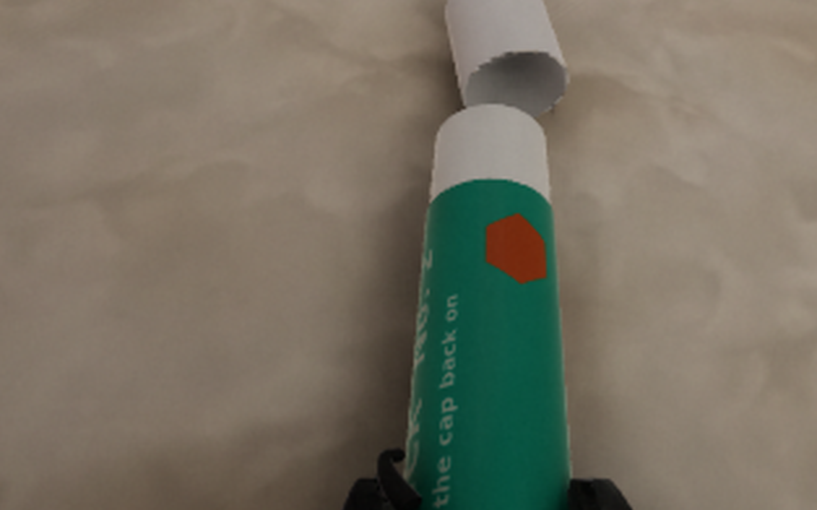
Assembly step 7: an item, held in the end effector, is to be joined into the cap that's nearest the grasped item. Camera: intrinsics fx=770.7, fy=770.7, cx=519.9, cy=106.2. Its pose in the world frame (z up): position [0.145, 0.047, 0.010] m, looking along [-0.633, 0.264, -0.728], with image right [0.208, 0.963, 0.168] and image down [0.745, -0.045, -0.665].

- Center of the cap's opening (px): (515, 88)
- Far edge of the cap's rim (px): (523, 120)
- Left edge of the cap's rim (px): (465, 101)
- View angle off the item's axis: 46 deg
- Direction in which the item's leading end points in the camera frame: [-0.02, -0.69, 0.72]
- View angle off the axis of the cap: 49 deg
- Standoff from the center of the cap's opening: 12.8 mm
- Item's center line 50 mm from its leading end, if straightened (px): (566, 460)
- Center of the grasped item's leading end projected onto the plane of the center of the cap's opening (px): (477, 85)

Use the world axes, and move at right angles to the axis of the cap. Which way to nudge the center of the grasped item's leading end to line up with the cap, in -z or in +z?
-z

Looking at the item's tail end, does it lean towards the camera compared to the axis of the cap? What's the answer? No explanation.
Yes

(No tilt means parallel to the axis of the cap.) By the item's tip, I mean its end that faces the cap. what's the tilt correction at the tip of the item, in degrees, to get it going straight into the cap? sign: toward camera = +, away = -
+8°

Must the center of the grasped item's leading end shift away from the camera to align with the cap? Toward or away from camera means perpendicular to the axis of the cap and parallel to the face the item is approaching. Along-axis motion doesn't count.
Yes

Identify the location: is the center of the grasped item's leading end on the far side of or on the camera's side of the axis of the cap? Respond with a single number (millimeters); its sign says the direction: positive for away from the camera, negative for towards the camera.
-3.6

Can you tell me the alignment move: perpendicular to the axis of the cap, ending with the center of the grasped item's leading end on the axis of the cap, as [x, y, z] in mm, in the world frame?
[0.0, 7.2, -1.4]

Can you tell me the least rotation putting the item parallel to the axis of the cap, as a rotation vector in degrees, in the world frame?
[0, 4, 12]

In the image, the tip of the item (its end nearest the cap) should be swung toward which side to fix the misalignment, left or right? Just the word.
left

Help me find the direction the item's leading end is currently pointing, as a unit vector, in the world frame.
[-0.98, 0.20, -0.07]
